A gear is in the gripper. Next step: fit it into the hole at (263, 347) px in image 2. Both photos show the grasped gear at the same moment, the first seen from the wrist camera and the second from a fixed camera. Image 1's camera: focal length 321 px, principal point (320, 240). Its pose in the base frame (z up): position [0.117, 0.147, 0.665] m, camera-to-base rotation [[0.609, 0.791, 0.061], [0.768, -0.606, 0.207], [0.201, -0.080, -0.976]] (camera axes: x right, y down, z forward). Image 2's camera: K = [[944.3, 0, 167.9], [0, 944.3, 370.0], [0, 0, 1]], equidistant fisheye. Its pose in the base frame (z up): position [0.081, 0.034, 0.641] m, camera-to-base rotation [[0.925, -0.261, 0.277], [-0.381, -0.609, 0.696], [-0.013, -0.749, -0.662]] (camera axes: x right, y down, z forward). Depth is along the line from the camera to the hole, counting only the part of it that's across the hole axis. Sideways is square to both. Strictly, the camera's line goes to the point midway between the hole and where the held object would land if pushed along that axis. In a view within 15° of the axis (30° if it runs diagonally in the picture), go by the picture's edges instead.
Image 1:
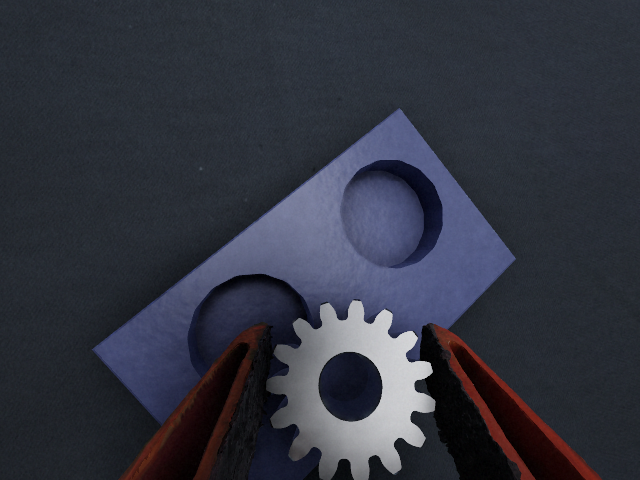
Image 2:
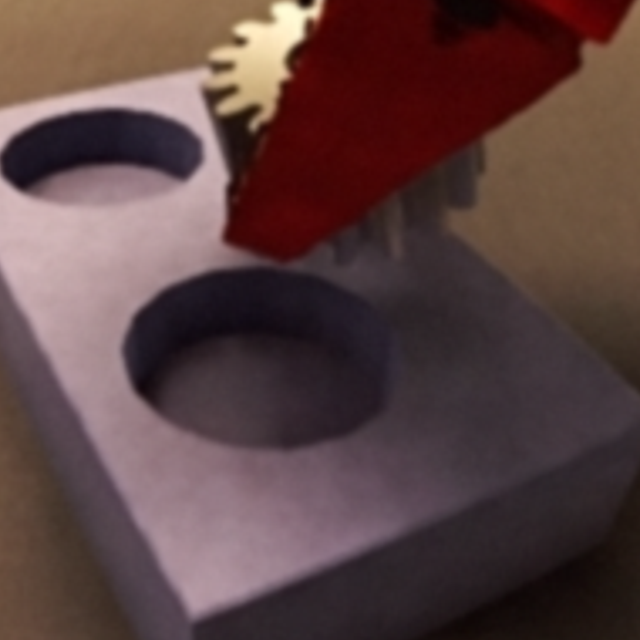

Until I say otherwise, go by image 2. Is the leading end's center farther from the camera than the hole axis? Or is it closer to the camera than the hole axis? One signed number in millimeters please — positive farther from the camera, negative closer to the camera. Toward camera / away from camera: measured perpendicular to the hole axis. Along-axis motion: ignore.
27.4
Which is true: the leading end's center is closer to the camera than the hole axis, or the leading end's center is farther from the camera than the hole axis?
Farther
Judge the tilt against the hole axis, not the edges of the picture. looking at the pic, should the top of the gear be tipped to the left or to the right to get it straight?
right
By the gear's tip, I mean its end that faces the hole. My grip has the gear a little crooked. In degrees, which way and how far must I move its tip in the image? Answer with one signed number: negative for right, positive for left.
14°
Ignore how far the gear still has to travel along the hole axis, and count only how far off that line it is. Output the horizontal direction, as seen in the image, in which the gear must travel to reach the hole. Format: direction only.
left
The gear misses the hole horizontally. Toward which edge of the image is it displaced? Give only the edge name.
right
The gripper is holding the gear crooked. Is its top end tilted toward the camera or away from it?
toward
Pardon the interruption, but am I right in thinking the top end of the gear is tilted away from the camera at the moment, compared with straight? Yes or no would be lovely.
No
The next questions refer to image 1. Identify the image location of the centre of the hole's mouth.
(253, 336)
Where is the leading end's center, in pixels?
(344, 375)
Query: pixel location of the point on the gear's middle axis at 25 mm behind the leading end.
(350, 385)
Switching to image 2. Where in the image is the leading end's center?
(360, 178)
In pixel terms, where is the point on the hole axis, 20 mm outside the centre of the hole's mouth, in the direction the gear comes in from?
(270, 240)
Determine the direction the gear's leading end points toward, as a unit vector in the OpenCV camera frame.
[0.28, 0.62, 0.73]
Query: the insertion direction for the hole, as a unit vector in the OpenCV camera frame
[0.01, 0.75, 0.66]
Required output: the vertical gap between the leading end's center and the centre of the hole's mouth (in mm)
16.1 mm
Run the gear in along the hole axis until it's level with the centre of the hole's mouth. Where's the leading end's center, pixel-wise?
(351, 257)
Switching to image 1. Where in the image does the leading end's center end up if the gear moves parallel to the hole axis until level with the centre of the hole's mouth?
(332, 360)
